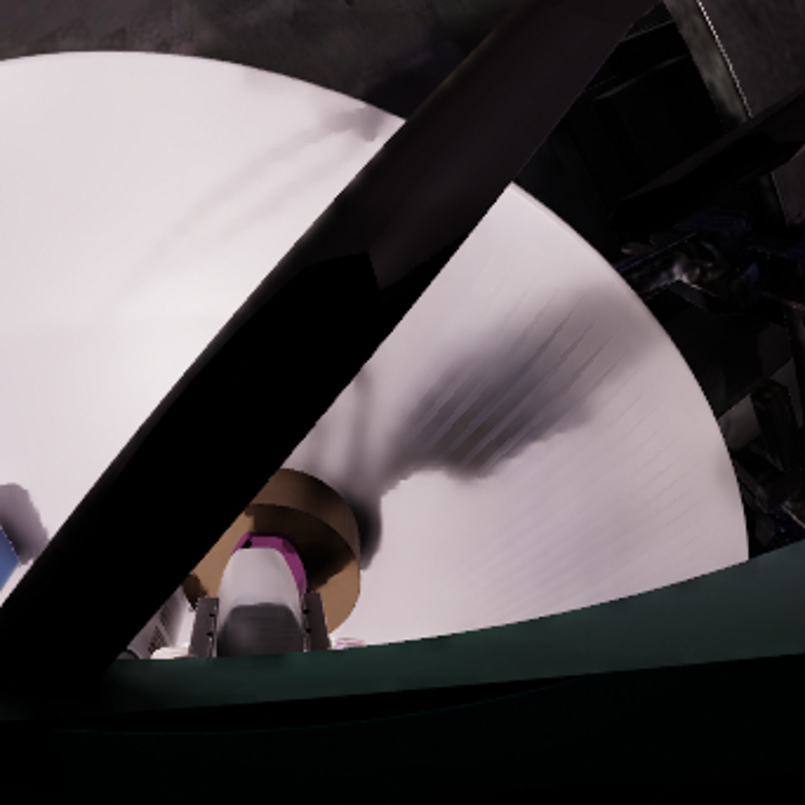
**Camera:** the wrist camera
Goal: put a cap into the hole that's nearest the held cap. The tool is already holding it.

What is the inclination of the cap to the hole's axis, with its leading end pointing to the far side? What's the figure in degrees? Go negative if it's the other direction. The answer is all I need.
15
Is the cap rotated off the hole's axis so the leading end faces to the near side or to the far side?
far side
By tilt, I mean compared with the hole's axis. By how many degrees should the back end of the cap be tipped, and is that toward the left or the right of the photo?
6°, toward the left.
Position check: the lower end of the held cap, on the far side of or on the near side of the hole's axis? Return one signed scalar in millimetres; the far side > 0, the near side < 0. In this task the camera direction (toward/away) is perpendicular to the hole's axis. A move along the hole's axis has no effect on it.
-9.4
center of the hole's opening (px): (268, 583)
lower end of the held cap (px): (258, 604)
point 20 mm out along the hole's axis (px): (263, 613)
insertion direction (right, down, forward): [0.05, -0.29, 0.96]
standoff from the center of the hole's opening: 26.2 mm
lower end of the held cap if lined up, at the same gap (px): (261, 623)
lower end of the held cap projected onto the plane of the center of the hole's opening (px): (265, 564)
